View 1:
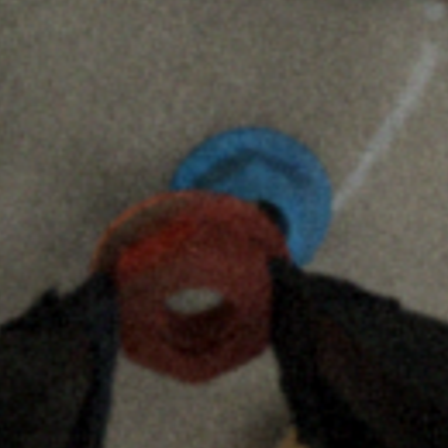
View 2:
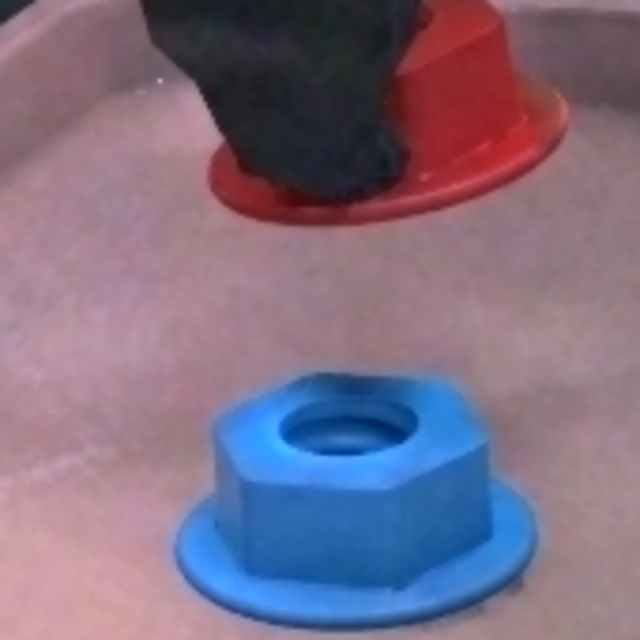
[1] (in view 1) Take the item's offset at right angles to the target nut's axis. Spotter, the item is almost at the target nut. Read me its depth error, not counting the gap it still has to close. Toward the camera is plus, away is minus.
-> +4 mm

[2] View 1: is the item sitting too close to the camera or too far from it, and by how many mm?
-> too close to the camera, 4 mm

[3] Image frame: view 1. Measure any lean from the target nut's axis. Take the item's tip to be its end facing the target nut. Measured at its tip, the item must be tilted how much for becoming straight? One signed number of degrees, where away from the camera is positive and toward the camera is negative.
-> +7°

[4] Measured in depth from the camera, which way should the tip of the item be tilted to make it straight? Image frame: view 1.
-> Away from the camera

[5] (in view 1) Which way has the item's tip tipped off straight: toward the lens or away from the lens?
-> Toward the lens, by 7°.

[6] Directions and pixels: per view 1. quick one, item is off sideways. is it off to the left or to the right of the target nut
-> to the left

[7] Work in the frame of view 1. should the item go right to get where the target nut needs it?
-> yes
